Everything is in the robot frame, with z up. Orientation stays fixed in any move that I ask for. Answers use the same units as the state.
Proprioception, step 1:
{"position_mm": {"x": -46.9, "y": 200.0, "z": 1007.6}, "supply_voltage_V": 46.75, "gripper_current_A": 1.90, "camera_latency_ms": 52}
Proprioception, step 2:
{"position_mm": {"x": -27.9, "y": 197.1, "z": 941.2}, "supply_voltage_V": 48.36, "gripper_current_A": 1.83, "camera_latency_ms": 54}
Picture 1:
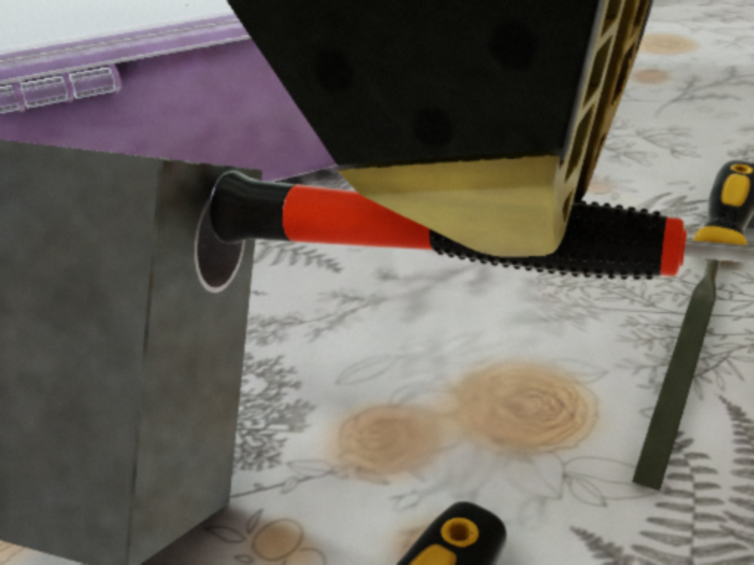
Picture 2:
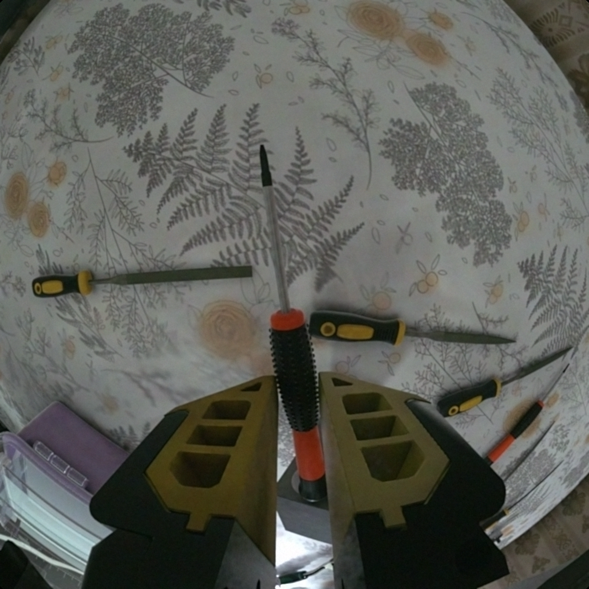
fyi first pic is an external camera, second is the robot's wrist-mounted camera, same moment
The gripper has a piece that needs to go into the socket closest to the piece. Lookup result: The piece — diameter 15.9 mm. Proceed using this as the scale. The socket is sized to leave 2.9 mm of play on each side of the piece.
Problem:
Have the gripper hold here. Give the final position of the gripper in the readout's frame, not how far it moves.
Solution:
{"x": -27.9, "y": 197.1, "z": 941.2}
